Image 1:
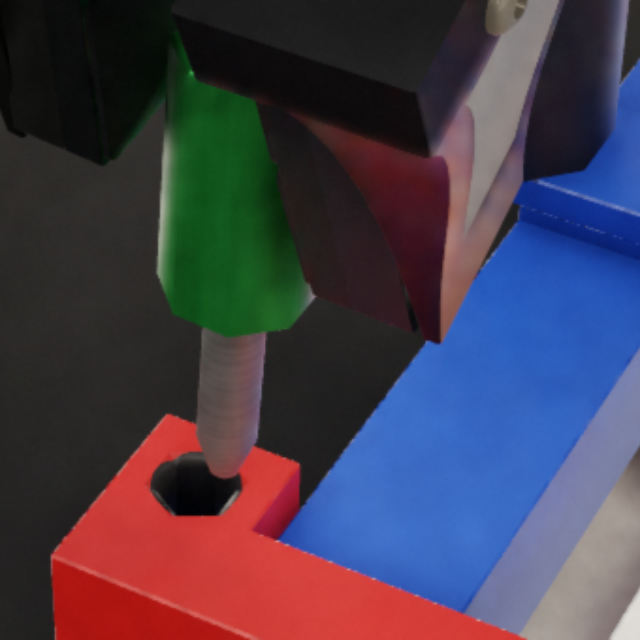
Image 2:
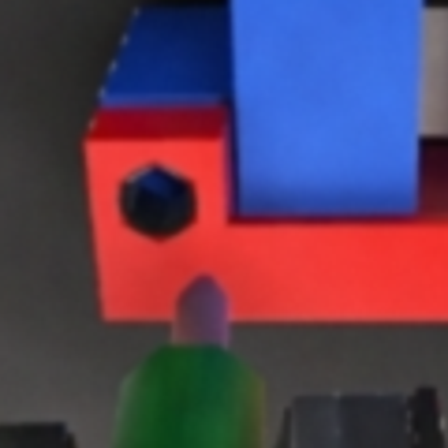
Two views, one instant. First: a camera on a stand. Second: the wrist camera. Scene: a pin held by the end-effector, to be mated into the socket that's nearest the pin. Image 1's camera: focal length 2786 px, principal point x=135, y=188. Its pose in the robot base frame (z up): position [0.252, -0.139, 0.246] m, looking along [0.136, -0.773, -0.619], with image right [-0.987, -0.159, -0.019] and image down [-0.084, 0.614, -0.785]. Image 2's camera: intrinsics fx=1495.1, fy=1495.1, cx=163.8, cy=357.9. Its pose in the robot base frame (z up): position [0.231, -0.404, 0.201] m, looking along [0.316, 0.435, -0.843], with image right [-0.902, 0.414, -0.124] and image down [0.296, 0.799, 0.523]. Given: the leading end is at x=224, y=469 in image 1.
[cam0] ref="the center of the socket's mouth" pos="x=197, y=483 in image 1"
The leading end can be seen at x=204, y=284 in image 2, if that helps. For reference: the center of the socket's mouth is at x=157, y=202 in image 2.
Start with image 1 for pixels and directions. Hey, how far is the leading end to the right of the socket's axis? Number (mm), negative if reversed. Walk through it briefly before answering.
Leading end at x=224, y=469, socket at x=197, y=483
Gap along the axis ≈ 9.7 mm
Pushed straight in, it lands at x=223, y=539
Its miss has a component of 26.8 px right
Scale that way ≈ 9.83 px/mm
Offset = 26.8 / 9.83 = 2.7 mm
Answer: 2.7
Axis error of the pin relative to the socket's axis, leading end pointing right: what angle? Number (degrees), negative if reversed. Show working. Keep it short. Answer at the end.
Leading end at x=224, y=469
30 mm back along its center line: x=241, y=240
If it were straight, that would be at x=224, y=233
The difference has a component of 16.6 px right
At about 10.92 px/mm, that's 16.6 / 10.92 = 1.5 mm
Its rear end leans asin(1.5 / 30) = 3° that way, so its leading end points left
Answer: -3
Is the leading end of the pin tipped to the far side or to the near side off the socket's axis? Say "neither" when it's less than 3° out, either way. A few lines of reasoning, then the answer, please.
If it were straight, the pin would be seen about 46° from end-on
It's seen about 44° from end-on
Its rear end leans 46 - 44 = 2° to the near side, so its leading end points to the far side
Answer: neither
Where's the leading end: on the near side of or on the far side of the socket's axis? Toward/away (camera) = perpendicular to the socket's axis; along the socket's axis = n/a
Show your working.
Image 1: leading end at x=224, y=469, socket at x=197, y=483
Image 2: leading end at x=204, y=284, socket at x=157, y=202
Let g be the gap along the axis, d the offset away from image 1's camera, and s the offset to the right in image 1
s ≈ 2.7 mm
In image 1 it looks 1.3 mm out along the axis: 0.72 g + 0.7 d = 1.3
In image 2 it looks 7.4 mm out along the axis: 0.45 g - 0.6 d - 0.66 s = 7.4
Solving: g = 9.6 mm, d = -8.1 mm
Answer: Near side
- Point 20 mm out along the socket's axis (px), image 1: x=196, y=337
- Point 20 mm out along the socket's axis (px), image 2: x=133, y=284
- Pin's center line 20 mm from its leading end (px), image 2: x=196, y=379
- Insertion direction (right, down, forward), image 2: [0.12, -0.52, 0.84]
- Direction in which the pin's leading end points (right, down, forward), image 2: [0.06, -0.53, 0.85]
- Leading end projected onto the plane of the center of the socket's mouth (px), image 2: x=212, y=245
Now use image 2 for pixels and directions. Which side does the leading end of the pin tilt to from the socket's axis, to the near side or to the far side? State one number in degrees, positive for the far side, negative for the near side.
1
